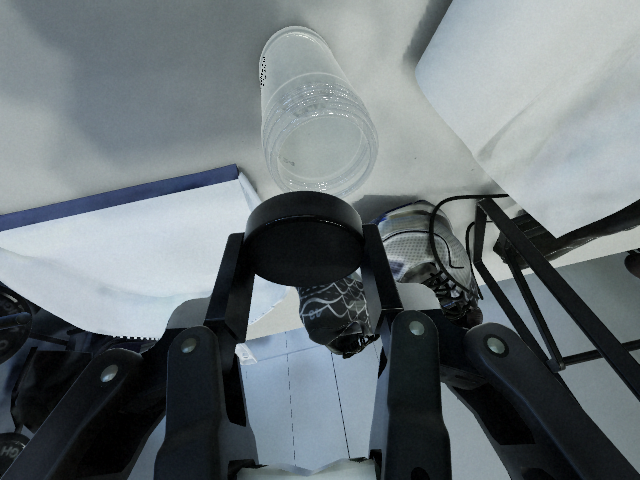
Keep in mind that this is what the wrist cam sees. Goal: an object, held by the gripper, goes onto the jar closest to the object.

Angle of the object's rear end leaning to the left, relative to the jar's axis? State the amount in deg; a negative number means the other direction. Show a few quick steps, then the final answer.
Leading end at (305, 234)
10 mm back along its center line: (305, 253)
If it were straight, that would be at (308, 253)
The difference has a component of 2.8 px to the left
At about 2.43 px/mm, that's 2.8 / 2.43 = 1.2 mm
Its rear end leans asin(1.2 / 10) = 7° that way, so its leading end points to the right
Answer: 7

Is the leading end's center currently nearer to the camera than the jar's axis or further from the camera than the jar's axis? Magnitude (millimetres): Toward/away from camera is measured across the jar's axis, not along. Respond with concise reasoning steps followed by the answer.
Leading end at (305, 234), jar at (324, 165)
Gap along the axis ≈ 13.3 mm
Pushed straight on, it lands at (301, 213)
Its miss has a component of 40.5 px further from the camera
Scale that way ≈ 1.77 px/mm
Offset = 40.5 / 1.77 = 22.9 mm
Answer: further, 22.9 mm

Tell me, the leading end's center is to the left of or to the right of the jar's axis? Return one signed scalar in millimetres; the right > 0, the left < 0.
-14.2

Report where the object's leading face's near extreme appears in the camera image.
(291, 191)

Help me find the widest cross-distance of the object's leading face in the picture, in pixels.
116 px

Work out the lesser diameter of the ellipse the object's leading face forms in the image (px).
75 px

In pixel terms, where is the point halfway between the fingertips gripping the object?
(305, 238)

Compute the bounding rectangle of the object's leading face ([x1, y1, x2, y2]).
[246, 190, 362, 265]

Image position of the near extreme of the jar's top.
(316, 110)

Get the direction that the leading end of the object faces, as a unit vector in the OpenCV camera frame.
[-0.05, -0.79, 0.62]

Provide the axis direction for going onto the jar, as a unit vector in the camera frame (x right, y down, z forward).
[-0.17, -0.78, 0.61]

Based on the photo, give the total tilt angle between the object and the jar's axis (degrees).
7 degrees
